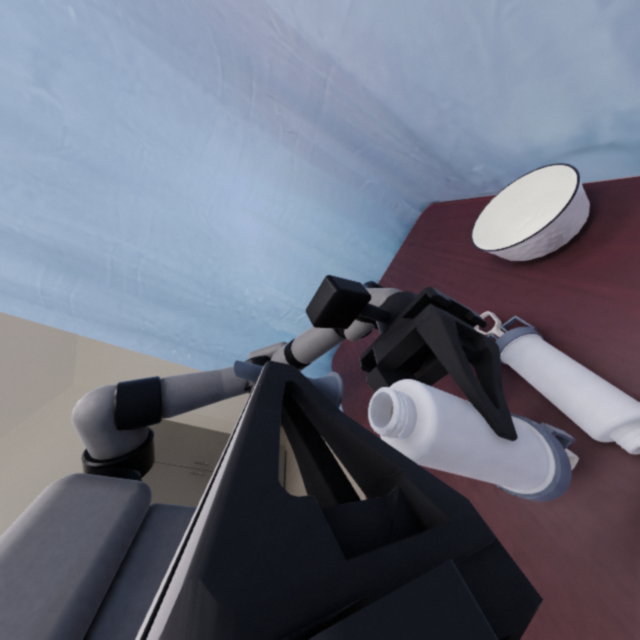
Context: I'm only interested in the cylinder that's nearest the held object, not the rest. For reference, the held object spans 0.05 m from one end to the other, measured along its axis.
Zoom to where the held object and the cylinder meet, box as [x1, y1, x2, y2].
[120, 240, 400, 520]
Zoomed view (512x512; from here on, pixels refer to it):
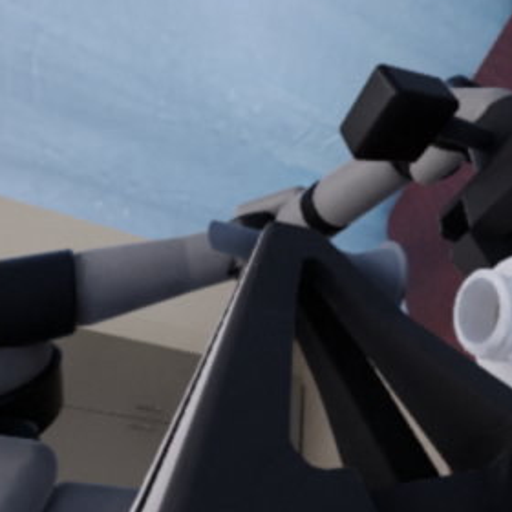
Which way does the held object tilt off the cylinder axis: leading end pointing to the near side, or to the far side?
far side
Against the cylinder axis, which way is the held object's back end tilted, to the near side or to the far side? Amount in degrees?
4.9° to the near side
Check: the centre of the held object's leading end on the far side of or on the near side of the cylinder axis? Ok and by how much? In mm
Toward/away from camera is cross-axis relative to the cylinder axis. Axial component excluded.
0.2 mm to the far side
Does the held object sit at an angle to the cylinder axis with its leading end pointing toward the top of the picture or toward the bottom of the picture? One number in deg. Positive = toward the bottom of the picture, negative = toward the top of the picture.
-1.7
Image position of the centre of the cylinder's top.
(477, 309)
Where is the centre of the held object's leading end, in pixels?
(384, 282)
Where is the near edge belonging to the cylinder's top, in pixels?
(506, 318)
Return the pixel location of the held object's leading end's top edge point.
(394, 241)
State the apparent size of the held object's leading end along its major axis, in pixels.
86
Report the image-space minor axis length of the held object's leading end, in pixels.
42
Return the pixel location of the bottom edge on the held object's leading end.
(374, 324)
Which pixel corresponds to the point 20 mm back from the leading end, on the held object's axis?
(320, 264)
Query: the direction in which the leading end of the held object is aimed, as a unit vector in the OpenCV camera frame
[0.86, 0.36, 0.37]
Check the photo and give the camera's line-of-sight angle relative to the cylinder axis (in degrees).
51.5
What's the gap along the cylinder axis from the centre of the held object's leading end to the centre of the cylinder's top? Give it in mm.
32.1 mm
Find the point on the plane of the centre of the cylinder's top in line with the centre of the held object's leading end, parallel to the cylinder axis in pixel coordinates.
(476, 311)
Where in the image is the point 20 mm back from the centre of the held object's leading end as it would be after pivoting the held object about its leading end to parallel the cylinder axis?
(318, 261)
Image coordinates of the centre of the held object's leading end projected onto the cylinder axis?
(385, 280)
